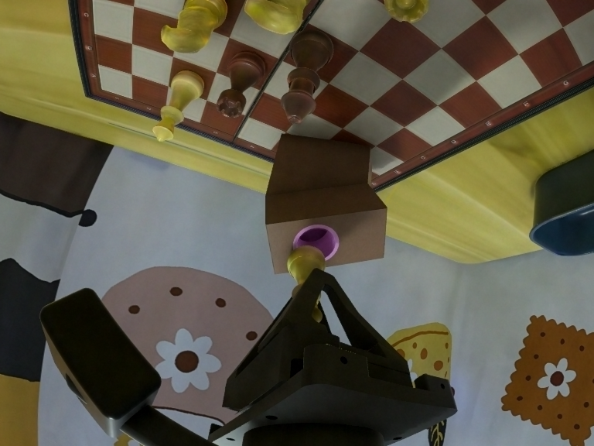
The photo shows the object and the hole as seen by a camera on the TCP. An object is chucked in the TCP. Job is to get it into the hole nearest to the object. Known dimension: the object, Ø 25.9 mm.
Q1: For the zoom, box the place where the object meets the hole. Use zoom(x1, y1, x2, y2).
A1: zoom(250, 200, 350, 300)
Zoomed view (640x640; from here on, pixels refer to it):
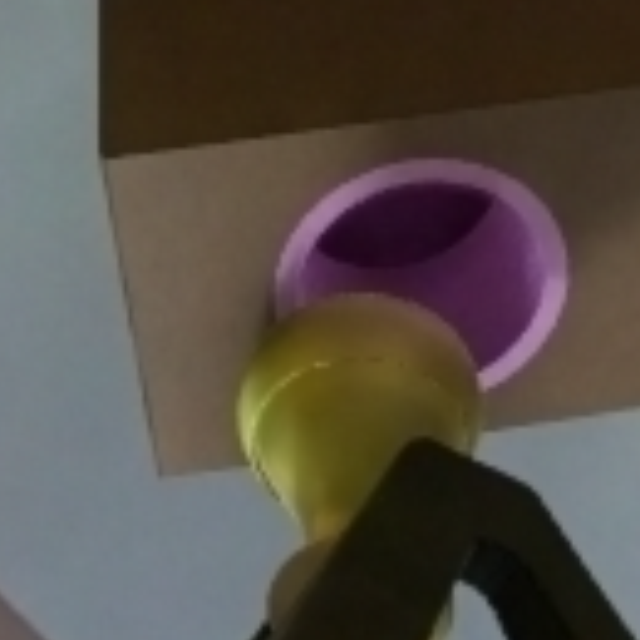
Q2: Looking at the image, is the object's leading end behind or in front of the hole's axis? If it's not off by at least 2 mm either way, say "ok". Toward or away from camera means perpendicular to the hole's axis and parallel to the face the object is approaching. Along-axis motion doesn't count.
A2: behind
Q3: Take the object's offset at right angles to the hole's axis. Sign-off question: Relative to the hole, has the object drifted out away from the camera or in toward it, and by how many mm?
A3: Out away from the camera, 8.0 mm
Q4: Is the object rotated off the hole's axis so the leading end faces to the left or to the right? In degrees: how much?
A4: right, 7.1°
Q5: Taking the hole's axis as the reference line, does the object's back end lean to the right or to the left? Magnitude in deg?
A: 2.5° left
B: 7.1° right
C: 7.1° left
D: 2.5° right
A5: C
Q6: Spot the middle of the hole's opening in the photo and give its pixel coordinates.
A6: [422, 289]
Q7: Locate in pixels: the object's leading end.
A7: [360, 384]
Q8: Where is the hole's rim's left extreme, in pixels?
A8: [300, 318]
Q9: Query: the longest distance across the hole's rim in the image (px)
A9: 250 px
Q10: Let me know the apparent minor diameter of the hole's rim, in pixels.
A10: 205 px
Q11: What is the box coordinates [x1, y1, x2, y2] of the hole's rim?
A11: [297, 181, 544, 389]
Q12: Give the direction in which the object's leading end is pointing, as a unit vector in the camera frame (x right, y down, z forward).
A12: [0.03, -0.51, 0.86]
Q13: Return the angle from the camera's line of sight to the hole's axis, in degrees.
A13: 35.1°
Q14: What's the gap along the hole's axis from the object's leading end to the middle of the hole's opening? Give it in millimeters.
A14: 2.9 mm
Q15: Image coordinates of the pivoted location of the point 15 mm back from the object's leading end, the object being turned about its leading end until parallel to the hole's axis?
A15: [379, 472]
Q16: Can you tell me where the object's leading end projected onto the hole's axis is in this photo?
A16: [426, 305]
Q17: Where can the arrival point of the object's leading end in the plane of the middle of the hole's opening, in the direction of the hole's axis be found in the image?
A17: [357, 367]
